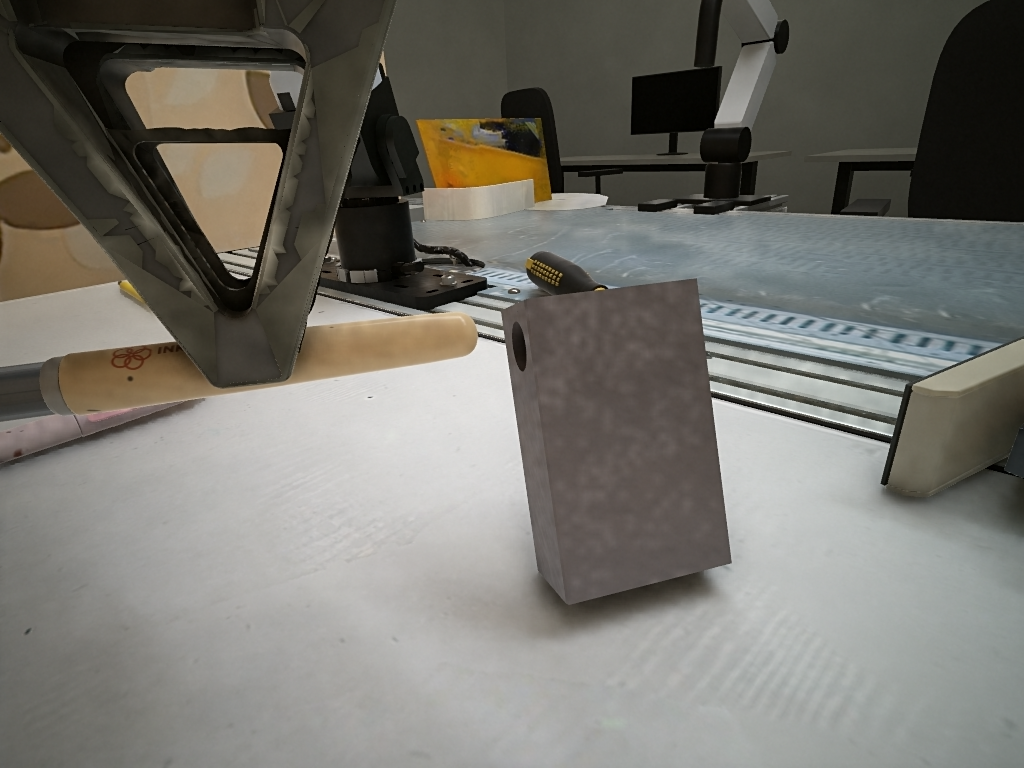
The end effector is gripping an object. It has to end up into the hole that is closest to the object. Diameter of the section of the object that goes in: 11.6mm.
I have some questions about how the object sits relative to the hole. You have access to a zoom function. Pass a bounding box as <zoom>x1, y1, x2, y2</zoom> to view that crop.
<zoom>350, 140, 660, 450</zoom>
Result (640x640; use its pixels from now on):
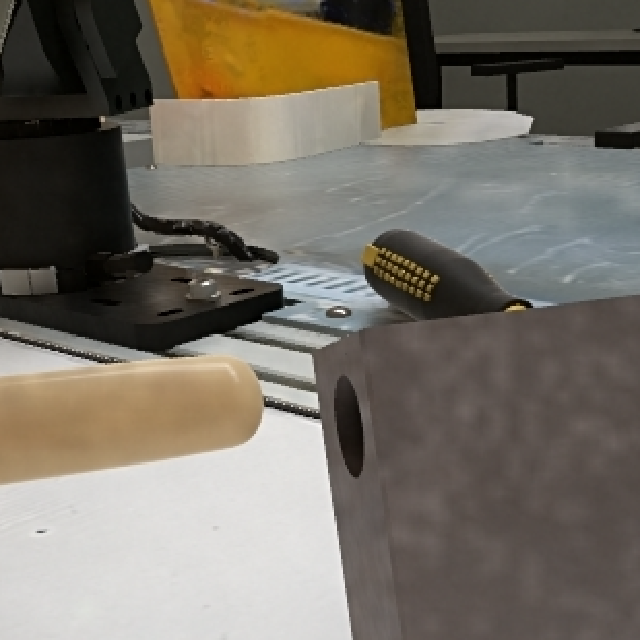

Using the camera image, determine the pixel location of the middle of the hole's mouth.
(349, 426)

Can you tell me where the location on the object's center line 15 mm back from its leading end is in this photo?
(125, 414)

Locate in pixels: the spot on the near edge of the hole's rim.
(362, 425)

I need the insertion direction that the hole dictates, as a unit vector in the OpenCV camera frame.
[0.96, -0.15, 0.23]

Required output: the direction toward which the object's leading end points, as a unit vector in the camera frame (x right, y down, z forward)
[0.96, -0.15, 0.24]

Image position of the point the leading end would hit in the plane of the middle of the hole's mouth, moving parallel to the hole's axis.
(360, 384)

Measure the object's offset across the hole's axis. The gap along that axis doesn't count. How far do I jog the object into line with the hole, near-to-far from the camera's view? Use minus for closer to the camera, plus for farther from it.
+7 mm

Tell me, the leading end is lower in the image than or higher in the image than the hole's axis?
Higher

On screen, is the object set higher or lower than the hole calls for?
higher

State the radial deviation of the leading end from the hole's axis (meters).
0.009
